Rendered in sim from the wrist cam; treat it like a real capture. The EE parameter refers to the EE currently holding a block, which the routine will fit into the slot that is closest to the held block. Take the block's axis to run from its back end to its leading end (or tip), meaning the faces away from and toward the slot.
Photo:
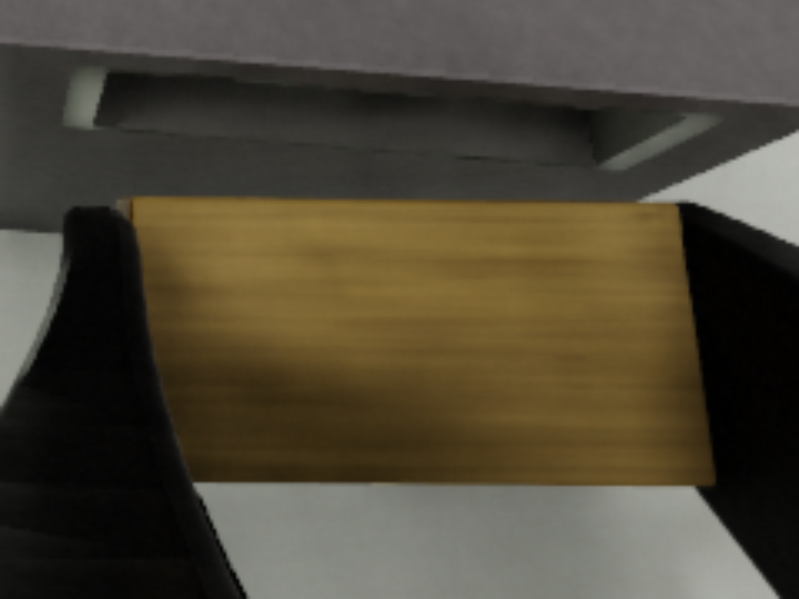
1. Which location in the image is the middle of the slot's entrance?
[368, 121]
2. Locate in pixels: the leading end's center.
[380, 199]
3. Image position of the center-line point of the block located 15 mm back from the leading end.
[390, 341]
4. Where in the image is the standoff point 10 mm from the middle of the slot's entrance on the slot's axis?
[375, 209]
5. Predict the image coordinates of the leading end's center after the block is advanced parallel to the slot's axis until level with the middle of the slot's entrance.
[374, 126]
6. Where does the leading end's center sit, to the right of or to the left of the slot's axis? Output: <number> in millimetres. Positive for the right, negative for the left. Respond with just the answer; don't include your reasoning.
0.6
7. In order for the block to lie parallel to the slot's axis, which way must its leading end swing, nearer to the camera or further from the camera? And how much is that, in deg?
14 degrees further
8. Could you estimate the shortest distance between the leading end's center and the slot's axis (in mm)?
1.9
